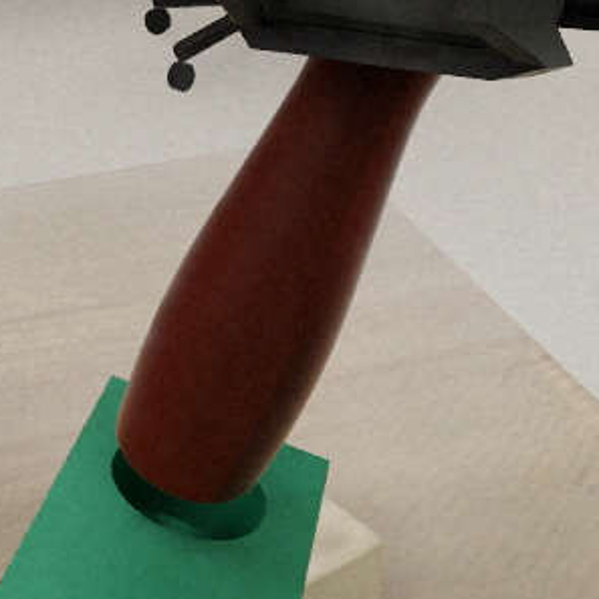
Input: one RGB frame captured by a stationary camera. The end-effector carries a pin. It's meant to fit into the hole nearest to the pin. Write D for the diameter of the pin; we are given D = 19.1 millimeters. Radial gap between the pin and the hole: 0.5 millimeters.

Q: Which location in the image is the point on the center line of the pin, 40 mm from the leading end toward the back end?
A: x=330, y=154
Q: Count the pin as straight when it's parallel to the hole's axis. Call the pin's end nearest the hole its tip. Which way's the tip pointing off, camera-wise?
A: Away from the camera.
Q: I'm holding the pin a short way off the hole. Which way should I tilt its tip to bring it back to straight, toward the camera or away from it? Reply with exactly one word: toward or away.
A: toward
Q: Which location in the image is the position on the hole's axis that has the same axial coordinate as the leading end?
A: x=207, y=442
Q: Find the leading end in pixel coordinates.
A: x=186, y=450
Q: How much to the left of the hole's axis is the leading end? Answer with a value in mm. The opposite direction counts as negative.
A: 1.9
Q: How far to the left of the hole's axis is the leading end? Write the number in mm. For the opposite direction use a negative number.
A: 1.9
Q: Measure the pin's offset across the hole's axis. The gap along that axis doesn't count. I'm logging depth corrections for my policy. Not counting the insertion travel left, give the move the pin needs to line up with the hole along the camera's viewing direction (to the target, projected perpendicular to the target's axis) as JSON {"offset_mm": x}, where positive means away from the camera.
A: {"offset_mm": 3.3}
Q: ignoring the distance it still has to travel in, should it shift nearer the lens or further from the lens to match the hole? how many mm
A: further from the lens, 3.3 mm
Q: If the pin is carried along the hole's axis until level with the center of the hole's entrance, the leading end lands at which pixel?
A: x=169, y=494
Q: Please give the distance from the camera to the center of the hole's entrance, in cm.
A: 14.7 cm
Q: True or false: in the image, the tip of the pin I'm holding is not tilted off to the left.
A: False
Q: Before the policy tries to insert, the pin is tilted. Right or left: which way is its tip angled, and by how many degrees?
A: Left, 4 degrees
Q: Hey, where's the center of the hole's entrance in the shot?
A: x=190, y=485
